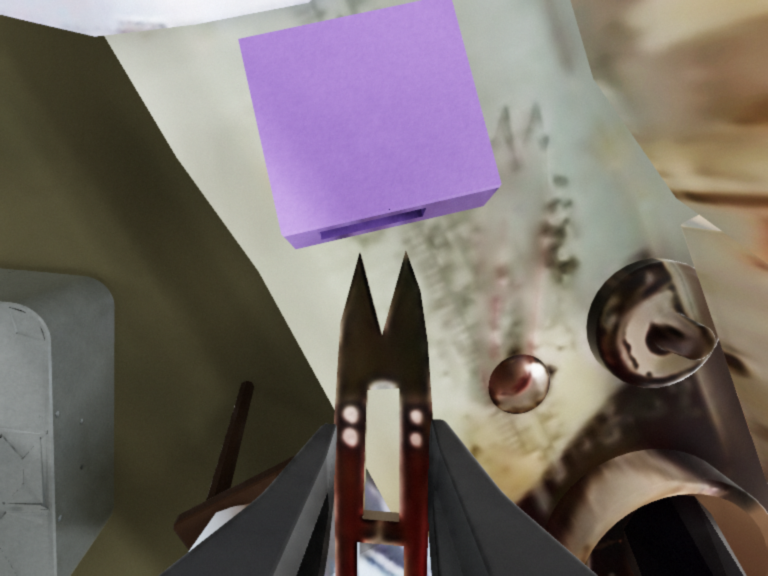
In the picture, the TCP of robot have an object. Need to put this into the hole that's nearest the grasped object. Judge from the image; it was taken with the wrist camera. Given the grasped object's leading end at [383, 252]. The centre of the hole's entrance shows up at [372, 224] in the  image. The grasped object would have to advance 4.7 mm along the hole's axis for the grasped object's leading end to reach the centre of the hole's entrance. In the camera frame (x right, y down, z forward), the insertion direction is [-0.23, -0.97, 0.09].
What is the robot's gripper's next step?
Swing the object's tail end 13.9° right and 2.2° away from the camera, pivoting on its leading end. Twist it 2.7° clockwise, as seen from its tail end. Shift the object 1 mm left and 12 mm toward the camera. Then guide it straight in.
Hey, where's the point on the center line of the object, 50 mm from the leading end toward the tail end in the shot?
[381, 462]
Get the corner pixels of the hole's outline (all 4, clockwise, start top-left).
[317, 232], [426, 207], [422, 216], [321, 239]
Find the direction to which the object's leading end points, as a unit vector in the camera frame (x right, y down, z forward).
[0.01, -0.99, 0.12]
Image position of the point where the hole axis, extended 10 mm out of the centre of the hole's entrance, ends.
[382, 267]
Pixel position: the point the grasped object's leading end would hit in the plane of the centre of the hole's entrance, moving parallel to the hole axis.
[379, 234]
